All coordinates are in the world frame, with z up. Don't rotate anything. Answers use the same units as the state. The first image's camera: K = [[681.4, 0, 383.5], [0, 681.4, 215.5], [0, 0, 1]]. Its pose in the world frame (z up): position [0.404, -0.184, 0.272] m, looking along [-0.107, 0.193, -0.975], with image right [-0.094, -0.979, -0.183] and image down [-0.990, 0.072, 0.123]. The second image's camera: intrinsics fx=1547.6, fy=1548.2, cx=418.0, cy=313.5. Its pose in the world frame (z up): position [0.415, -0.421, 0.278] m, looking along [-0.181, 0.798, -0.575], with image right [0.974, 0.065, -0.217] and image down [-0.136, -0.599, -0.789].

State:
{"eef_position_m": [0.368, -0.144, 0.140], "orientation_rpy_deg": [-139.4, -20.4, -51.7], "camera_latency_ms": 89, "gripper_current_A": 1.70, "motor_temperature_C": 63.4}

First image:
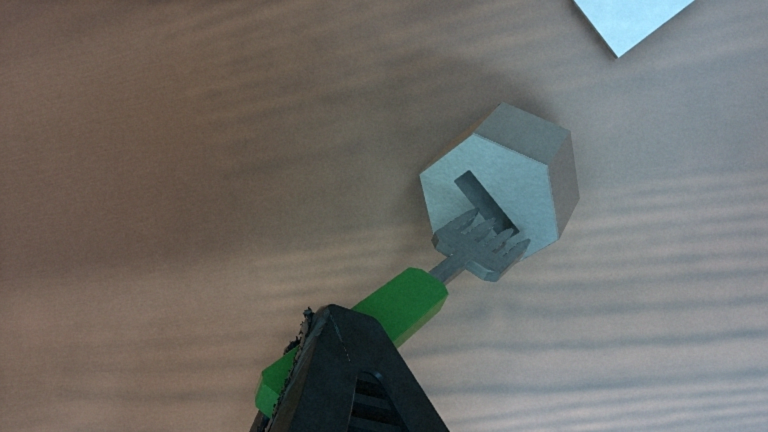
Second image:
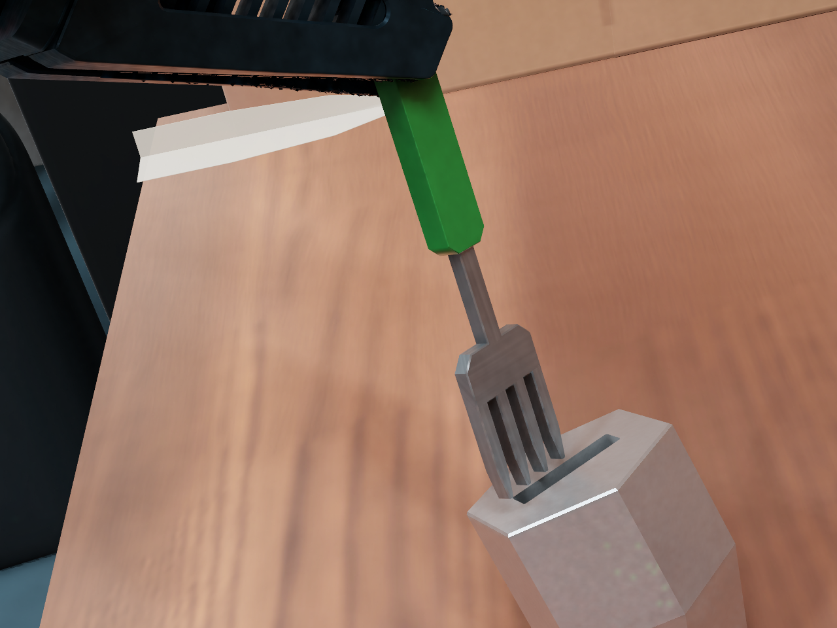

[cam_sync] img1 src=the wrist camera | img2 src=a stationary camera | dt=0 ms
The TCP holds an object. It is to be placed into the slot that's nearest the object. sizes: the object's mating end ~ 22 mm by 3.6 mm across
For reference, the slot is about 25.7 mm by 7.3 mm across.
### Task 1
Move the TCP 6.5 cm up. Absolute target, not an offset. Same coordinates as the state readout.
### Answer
[0.368, -0.144, 0.205]

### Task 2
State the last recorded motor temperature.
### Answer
63.4 C
